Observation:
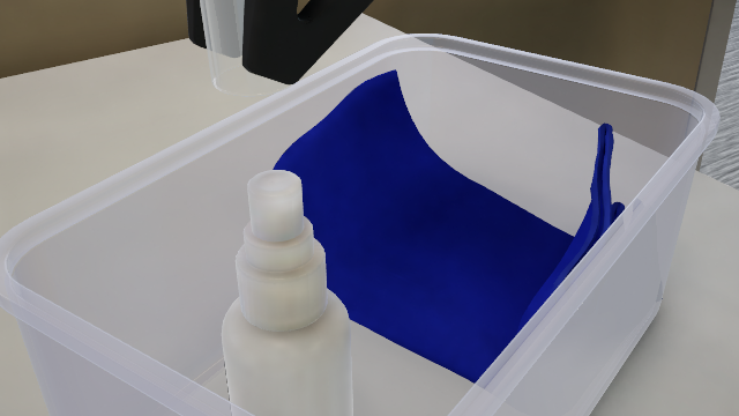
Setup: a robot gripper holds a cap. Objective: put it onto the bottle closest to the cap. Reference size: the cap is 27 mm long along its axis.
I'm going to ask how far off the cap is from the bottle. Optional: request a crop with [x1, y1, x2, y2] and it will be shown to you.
[190, 30, 390, 230]
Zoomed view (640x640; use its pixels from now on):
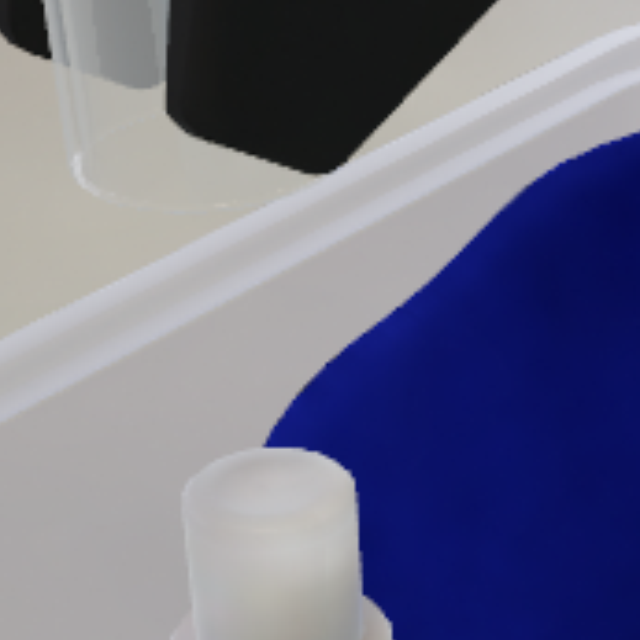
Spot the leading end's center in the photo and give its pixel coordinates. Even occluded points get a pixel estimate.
(212,157)
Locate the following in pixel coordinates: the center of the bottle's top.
(268,484)
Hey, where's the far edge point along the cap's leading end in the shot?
(208,104)
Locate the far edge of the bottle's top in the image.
(264,442)
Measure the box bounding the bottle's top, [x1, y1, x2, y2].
[180, 442, 356, 528]
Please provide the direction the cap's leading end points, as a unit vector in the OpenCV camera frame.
[0.04, 0.85, 0.53]
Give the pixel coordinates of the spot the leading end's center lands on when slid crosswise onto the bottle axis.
(244,196)
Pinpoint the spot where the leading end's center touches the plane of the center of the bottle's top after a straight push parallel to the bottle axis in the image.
(237,439)
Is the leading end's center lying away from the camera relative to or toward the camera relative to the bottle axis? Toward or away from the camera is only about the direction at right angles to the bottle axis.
away
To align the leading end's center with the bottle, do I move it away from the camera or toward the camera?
toward
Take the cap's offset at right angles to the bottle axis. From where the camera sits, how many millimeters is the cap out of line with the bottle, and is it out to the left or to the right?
2.1 mm, to the left
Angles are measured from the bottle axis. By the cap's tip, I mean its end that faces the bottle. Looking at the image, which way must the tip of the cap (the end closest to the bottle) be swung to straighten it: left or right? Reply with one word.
left
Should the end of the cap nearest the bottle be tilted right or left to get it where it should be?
left
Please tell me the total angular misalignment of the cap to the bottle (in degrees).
2
